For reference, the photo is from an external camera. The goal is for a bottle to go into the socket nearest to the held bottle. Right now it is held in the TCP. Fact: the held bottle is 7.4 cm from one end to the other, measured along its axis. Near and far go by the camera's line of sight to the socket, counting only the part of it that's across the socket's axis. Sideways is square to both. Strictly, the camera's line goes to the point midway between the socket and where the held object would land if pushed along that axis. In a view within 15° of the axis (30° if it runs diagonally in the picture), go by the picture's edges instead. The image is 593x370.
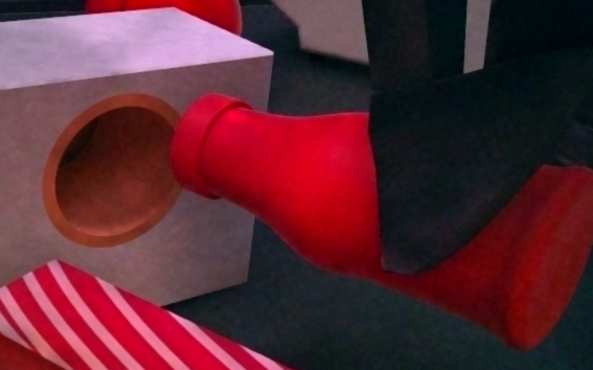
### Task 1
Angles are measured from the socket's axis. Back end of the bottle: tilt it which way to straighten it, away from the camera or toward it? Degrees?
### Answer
Toward the camera, 12°
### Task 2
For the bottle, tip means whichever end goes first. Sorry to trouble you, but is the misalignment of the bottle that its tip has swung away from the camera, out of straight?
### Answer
No
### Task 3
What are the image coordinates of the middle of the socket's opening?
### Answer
(120, 172)
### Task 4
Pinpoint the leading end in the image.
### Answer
(201, 141)
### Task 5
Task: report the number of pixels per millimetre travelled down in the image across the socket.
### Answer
4.7
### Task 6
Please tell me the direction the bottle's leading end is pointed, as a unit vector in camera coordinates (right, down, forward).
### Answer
[-0.77, -0.33, 0.54]
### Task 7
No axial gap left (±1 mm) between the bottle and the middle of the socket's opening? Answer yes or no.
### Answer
No
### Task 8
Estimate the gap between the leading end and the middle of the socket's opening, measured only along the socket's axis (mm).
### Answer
17 mm
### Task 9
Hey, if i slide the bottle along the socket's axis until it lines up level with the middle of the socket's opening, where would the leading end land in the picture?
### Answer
(155, 114)
